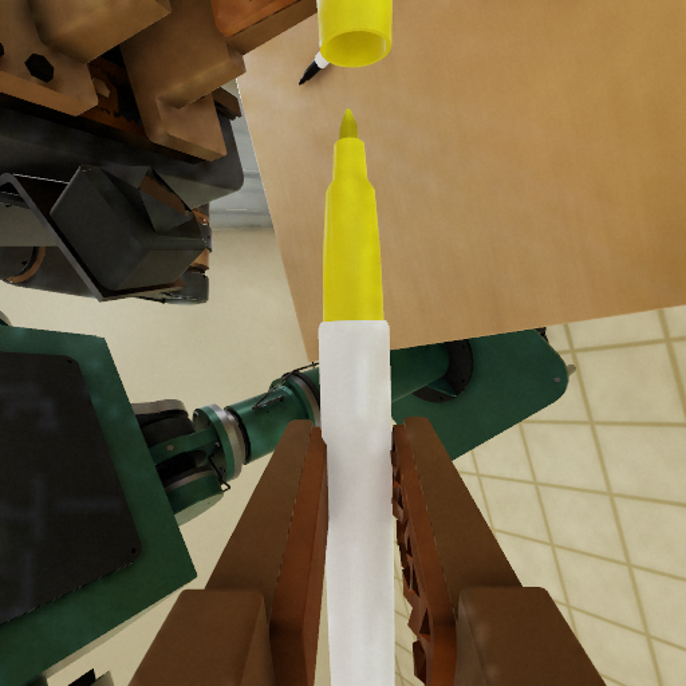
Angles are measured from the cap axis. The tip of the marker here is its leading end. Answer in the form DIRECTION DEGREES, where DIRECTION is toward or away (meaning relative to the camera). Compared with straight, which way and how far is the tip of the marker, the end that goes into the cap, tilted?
away 14
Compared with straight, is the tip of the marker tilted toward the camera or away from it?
The tip is tilted 14° away from the camera.
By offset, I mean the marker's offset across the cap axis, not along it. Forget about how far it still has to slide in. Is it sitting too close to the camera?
Yes
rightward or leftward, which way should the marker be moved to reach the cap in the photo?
rightward
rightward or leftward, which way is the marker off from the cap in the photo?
leftward
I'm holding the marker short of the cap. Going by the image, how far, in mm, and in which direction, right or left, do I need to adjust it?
1.6 mm, right
